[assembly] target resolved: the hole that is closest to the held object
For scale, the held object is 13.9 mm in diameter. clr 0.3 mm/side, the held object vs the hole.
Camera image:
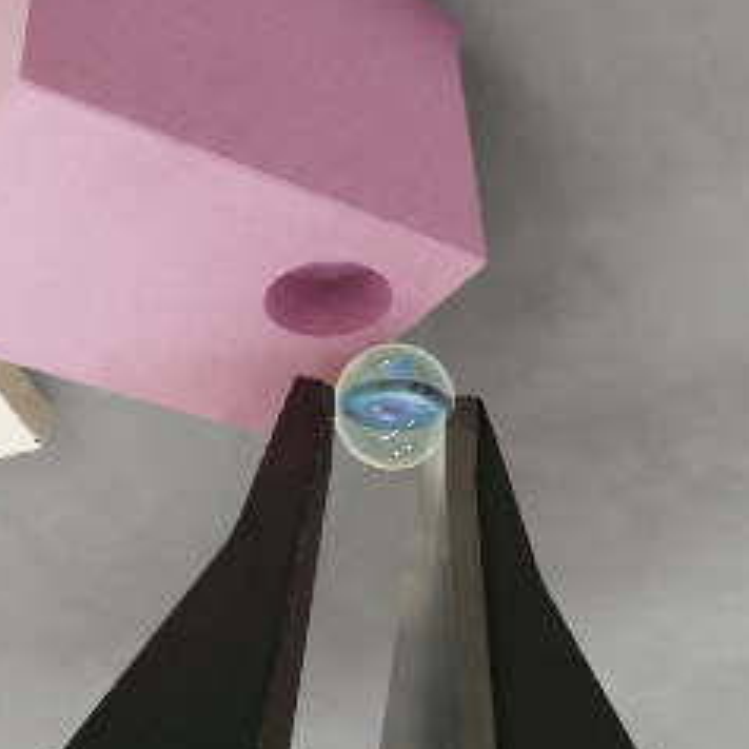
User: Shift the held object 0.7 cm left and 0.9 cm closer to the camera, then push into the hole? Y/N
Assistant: No. Swing the held object's rear end 5.7° right and 4.1° closer to the camera, pivoting on its leading end. Then make that move, and push it straight in.
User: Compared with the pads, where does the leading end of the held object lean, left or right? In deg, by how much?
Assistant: 4.6° left
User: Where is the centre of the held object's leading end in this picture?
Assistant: [395, 351]
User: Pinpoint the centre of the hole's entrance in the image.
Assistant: [328, 300]
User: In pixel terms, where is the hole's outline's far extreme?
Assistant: [332, 336]
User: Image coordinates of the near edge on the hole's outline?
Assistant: [325, 261]
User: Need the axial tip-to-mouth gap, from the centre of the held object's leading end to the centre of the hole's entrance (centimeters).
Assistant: 0.2
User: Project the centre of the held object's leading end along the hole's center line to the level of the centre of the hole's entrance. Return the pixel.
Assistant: [394, 340]
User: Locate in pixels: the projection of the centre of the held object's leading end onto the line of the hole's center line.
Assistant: [329, 311]
